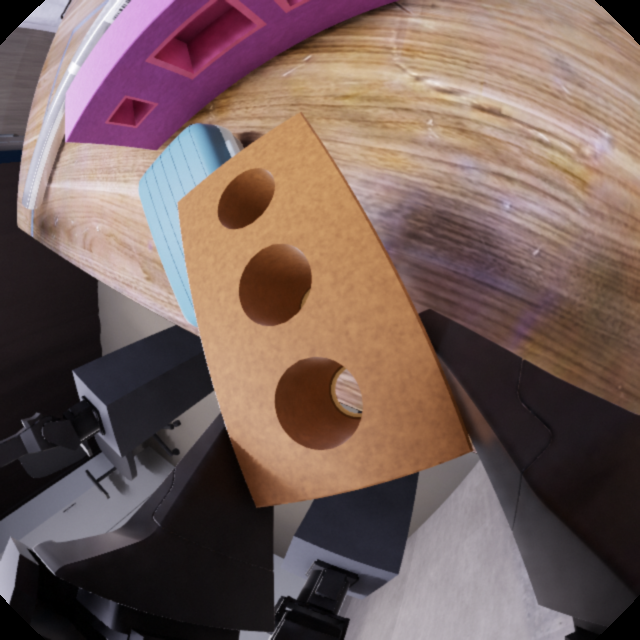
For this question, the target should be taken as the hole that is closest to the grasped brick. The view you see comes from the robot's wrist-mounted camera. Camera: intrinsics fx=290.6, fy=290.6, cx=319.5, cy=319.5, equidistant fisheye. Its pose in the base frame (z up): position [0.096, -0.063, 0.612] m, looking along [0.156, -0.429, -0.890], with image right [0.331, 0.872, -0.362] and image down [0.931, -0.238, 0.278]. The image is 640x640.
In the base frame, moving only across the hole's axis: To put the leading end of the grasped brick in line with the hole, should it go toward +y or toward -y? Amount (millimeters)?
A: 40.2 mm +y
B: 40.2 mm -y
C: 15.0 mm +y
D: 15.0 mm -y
D

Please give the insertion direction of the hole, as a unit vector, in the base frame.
[-1.00, 0.00, 0.00]

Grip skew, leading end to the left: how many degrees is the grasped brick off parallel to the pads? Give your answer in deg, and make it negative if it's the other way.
1.8

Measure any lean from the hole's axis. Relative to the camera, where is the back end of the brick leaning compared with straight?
Toward the camera

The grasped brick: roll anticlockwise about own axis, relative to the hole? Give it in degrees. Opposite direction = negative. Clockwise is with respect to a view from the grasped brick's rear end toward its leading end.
-8.9

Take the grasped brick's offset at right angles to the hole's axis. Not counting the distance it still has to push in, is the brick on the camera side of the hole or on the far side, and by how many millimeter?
On the camera side, 25.3 mm.

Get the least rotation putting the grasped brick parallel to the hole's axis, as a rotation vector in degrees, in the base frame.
[0, 22, -13]

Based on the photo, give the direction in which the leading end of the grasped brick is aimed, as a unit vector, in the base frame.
[-0.90, -0.21, -0.37]

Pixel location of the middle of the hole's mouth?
[205, 38]

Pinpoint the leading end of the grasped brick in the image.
[260, 181]

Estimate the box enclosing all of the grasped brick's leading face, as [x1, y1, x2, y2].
[176, 110, 338, 235]

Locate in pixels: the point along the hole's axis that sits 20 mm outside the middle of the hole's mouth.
[211, 57]

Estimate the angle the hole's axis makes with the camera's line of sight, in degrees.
39.2°

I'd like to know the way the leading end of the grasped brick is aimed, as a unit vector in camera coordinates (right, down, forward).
[-0.35, -0.89, 0.28]

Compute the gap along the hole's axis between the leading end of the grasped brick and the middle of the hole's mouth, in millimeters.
118.0 mm

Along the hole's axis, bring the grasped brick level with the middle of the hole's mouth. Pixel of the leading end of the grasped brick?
[201, 7]
